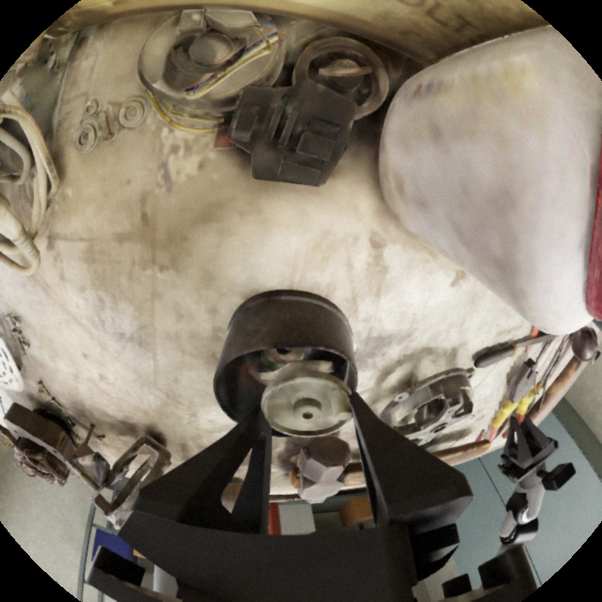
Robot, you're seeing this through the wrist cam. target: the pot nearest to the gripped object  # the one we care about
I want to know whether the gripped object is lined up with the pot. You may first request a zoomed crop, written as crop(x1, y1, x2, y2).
crop(120, 220, 430, 530)
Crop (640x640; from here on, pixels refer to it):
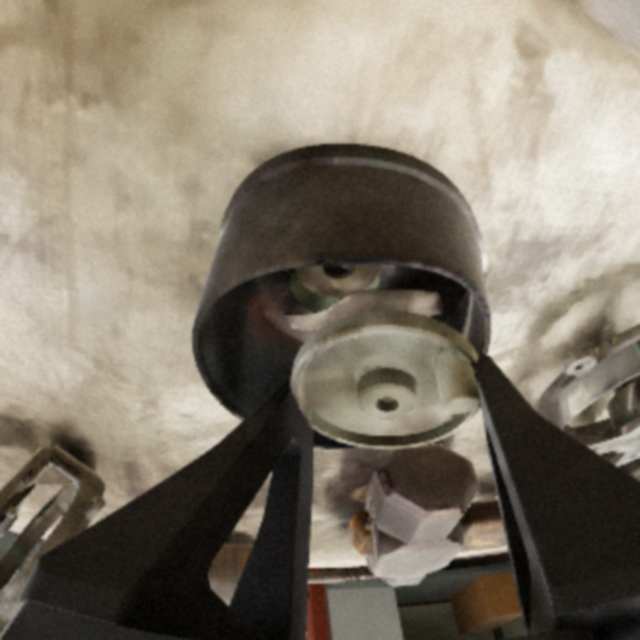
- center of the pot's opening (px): (342,372)
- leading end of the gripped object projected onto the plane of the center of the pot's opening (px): (384,366)
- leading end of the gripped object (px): (386,379)

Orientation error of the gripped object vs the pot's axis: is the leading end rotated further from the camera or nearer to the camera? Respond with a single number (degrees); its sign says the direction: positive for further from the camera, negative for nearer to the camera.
+4.9

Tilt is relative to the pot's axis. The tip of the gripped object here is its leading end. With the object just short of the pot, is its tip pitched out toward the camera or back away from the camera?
Back away from the camera
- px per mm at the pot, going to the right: 4.2
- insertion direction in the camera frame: [-0.14, -0.49, 0.86]

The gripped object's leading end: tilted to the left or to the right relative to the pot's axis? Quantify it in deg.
right, 9.7°

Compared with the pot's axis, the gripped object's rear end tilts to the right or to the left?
left
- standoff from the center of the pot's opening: 3.9 mm

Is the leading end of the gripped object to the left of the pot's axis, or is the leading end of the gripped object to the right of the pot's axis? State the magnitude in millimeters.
right, 9.9 mm

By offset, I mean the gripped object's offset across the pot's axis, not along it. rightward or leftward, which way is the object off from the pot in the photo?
rightward
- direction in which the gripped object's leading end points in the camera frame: [0.04, -0.43, 0.90]
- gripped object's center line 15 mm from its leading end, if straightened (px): (397,432)
